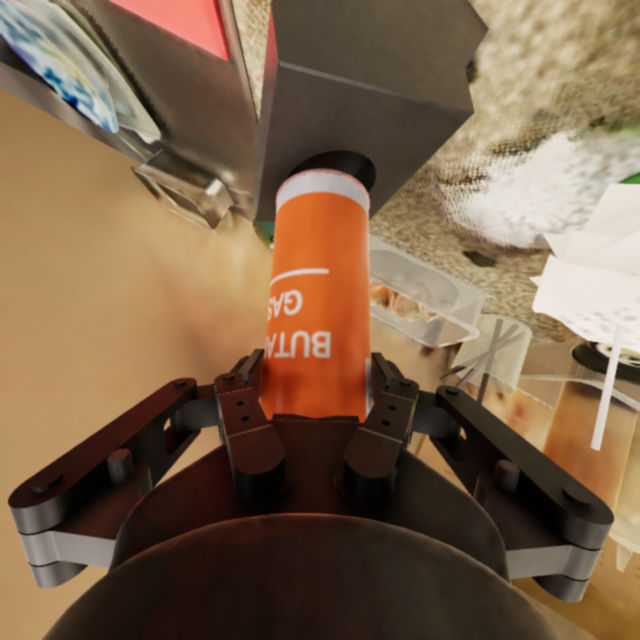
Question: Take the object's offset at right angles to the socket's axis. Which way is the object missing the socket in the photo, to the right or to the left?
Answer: It's missing it to the left.
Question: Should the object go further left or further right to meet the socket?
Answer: right
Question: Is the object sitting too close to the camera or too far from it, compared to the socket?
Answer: Too close
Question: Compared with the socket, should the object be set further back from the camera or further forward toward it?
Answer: Further back
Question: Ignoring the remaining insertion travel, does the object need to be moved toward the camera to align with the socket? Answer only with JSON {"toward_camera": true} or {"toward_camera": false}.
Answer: {"toward_camera": false}
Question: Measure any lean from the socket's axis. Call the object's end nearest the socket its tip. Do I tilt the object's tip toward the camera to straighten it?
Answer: Yes.
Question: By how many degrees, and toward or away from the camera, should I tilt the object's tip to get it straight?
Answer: 9 degrees, toward the camera.
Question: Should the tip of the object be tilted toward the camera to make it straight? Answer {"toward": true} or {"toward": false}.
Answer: {"toward": true}
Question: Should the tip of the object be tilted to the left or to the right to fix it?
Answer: The tip should be tilted to the left.
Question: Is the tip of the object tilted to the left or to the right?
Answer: The tip is tilted to the right.
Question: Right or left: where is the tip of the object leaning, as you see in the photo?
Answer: right
